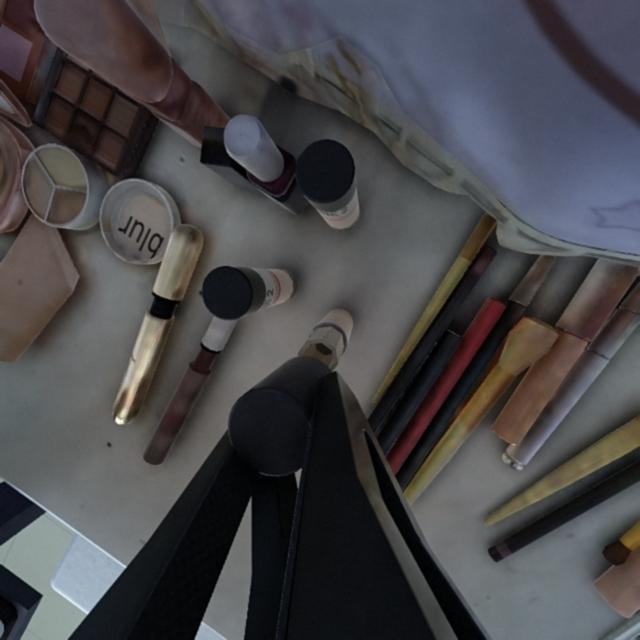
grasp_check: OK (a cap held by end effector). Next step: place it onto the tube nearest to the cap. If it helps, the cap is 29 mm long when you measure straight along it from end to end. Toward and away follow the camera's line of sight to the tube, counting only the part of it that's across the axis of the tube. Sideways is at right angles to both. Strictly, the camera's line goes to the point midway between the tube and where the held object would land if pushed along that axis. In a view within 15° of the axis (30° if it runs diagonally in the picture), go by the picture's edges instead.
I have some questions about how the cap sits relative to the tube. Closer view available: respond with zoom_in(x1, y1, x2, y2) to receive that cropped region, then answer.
zoom_in(180, 300, 380, 500)
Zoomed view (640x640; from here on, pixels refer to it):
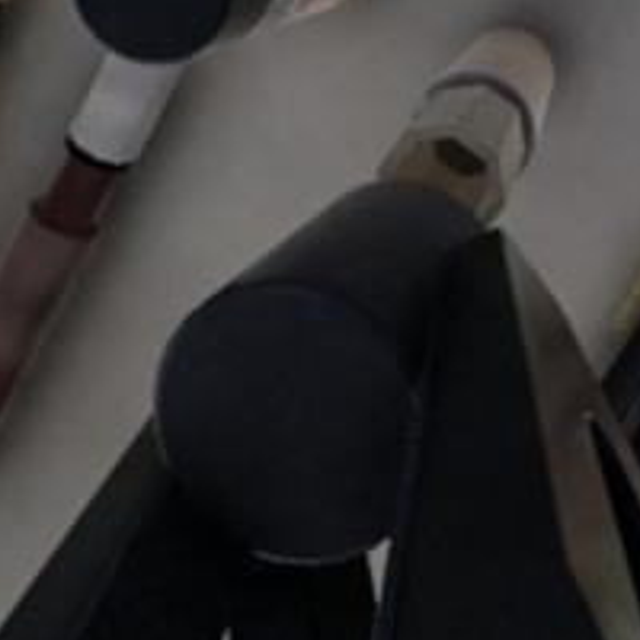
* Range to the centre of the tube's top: 10.5 cm
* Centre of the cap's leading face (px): (403, 277)
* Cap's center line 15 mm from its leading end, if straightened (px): (363, 349)
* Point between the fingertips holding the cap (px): (389, 329)
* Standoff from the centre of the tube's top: 17.1 mm
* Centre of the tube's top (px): (439, 187)
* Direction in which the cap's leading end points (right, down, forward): [0.20, -0.11, 0.97]
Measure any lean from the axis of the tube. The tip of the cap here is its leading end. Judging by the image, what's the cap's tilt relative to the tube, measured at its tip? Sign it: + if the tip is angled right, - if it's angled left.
4°
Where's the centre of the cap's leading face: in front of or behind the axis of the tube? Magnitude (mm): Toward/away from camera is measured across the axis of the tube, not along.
Behind, 3.4 mm
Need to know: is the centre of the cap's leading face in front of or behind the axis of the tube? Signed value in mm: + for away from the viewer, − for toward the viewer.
+3.4
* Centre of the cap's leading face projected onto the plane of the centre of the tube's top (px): (434, 220)
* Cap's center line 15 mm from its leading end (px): (354, 341)
